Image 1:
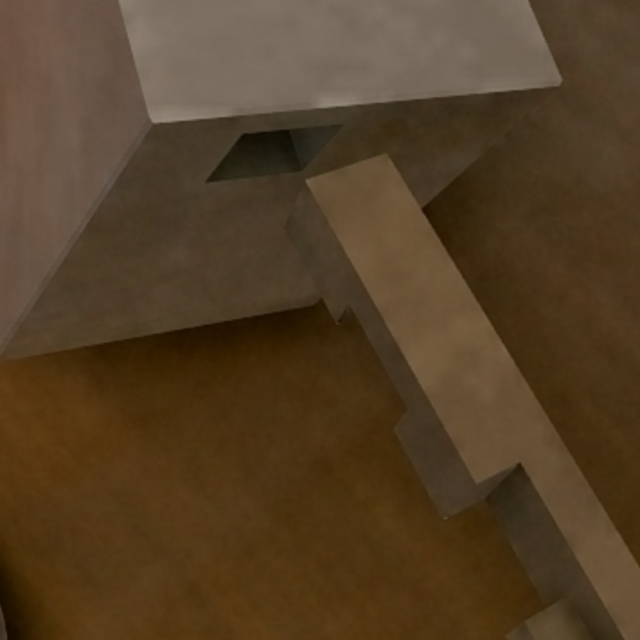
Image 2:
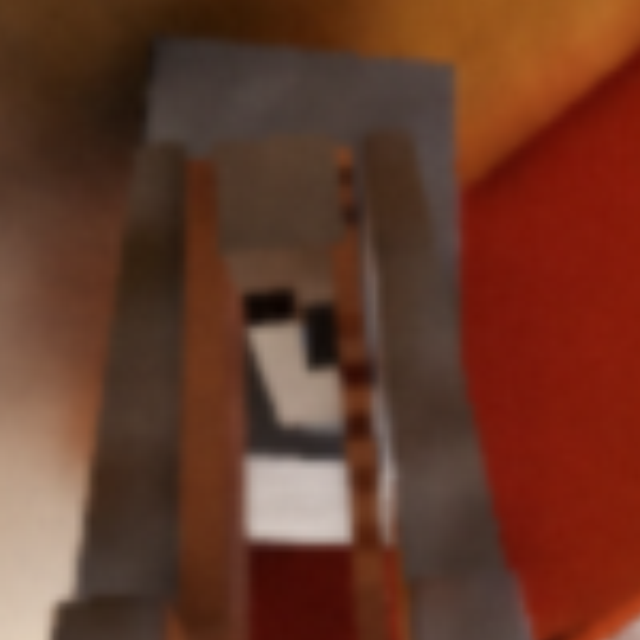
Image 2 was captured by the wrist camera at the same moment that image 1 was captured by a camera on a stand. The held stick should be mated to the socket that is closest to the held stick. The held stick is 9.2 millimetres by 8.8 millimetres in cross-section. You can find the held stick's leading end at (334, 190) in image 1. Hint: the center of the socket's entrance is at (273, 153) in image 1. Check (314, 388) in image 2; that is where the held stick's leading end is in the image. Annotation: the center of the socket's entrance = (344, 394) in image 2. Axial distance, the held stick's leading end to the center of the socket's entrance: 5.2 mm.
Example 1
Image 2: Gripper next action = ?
Tilt the held stick's rear end 5° right and 11° away from the camera, pivoting on its leading end. Roll it 7° clockwise, as seen from its rear end. Move the held stick 4.0 mm right and 2.5 mm away from the camera. Then guide it straight in.
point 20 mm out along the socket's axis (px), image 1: (334, 350)
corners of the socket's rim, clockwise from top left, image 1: (242, 133), (345, 123), (301, 171), (204, 183)
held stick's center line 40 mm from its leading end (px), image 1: (561, 585)
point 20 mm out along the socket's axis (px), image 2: (365, 337)
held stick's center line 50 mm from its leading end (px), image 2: (294, 279)
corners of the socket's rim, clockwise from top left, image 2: (304, 354), (386, 359), (385, 435), (301, 430)
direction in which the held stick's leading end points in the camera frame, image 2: [-0.02, 0.30, 0.95]
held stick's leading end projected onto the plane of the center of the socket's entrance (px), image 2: (310, 402)
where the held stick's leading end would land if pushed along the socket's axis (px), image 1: (319, 143)
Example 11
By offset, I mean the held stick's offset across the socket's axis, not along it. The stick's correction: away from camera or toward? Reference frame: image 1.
Toward the camera.
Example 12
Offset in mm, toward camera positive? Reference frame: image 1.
-1.1 mm
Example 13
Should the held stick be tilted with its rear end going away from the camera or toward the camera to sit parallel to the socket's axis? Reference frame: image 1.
away
